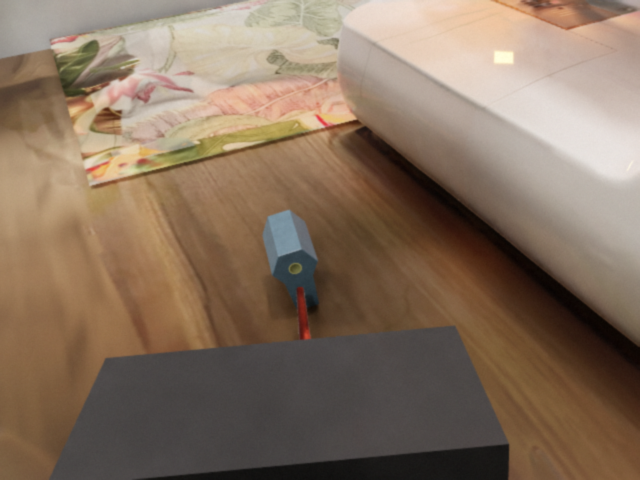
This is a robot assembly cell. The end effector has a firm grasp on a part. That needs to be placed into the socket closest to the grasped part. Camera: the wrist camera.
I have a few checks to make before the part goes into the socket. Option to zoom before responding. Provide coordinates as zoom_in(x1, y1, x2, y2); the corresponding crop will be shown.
zoom_in(240, 240, 340, 340)
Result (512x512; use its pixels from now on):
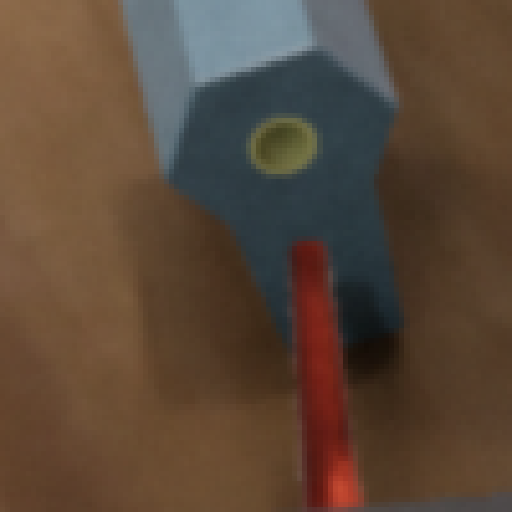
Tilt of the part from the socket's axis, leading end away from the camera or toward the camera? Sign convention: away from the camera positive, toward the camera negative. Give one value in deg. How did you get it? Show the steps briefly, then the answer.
If it were straight, the part would be seen about 40° from end-on
It's seen about 42° from end-on
Its rear end leans 42 - 40 = 2° away from the camera, so its leading end points toward the camera
So: -2
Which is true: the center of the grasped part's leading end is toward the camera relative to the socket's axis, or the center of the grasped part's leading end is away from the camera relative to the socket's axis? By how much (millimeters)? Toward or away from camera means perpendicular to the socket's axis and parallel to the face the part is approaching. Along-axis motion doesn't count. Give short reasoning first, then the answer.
Leading end at (307, 248), socket at (282, 146)
Gap along the axis ≈ 9.9 mm
Pushed straight in, it lands at (287, 178)
Its miss has a component of 32.5 px away from the camera
Scale that way ≈ 8.85 px/mm
Offset = 32.5 / 8.85 = 3.7 mm
So: 3.7 mm away
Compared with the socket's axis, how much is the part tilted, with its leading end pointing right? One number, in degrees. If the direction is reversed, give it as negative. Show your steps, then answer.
Leading end at (307, 248)
20 mm back along its center line: (320, 410)
If it were straight, that would be at (350, 400)
The difference has a component of 32.0 px left
At about 12.25 px/mm, that's 32.0 / 12.25 = 2.6 mm
Its rear end leans asin(2.6 / 20) = 7° that way, so its leading end points right
So: 7
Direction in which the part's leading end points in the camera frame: [-0.08, -0.61, 0.79]
